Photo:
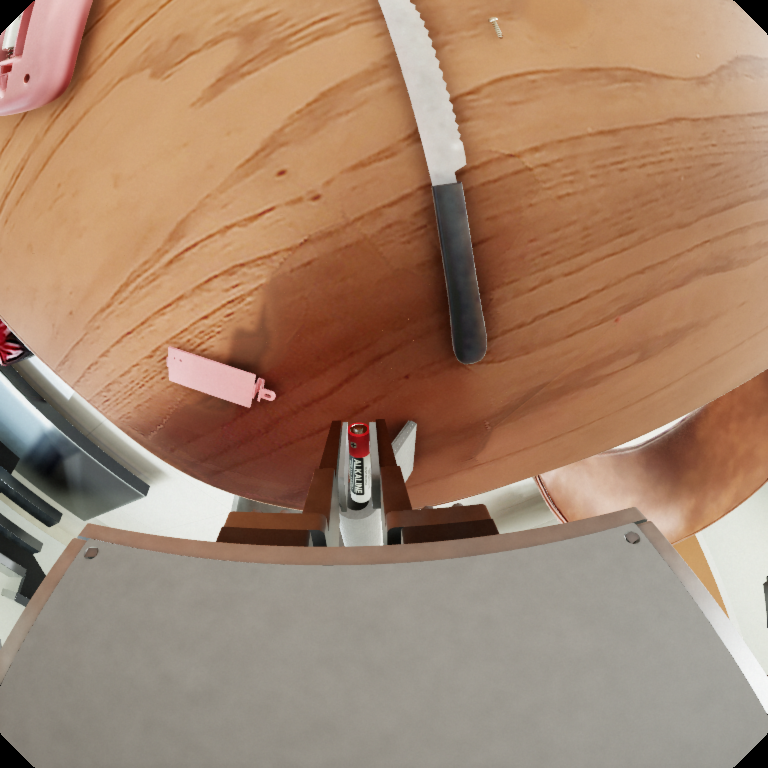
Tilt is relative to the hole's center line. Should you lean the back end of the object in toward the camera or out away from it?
toward
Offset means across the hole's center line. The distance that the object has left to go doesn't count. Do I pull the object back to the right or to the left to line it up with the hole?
left
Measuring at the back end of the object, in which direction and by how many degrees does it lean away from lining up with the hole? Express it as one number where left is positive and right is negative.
-3°
